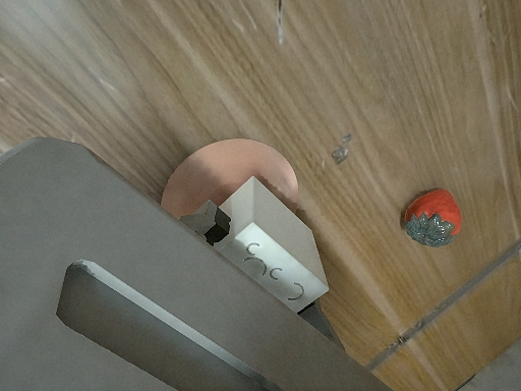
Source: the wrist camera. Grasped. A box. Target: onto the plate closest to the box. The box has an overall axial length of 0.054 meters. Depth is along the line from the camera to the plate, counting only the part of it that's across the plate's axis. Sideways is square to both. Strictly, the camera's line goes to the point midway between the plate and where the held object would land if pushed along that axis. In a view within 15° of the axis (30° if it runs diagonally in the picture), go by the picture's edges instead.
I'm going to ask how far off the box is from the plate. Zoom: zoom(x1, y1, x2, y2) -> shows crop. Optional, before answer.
zoom(150, 100, 350, 300)
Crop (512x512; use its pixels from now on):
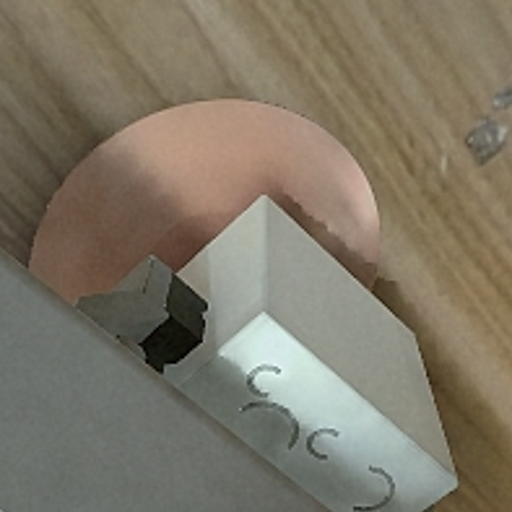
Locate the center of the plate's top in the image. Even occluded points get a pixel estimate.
(226, 291)
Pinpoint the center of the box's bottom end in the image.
(263, 333)
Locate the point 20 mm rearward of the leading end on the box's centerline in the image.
(263, 381)
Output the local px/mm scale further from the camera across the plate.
3.2
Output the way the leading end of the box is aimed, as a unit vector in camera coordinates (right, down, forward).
[-0.02, -0.43, 0.90]
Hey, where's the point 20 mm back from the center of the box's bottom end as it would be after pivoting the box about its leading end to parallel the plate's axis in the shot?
(291, 379)
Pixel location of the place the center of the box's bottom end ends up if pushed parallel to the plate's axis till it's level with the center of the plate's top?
(236, 288)
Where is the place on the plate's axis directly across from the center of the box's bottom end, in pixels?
(252, 336)
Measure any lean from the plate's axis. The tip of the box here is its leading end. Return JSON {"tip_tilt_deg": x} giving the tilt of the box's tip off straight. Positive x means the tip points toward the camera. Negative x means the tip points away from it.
{"tip_tilt_deg": -9}
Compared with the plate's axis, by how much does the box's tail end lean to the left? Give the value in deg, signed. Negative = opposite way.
16
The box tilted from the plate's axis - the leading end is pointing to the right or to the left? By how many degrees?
16 degrees right
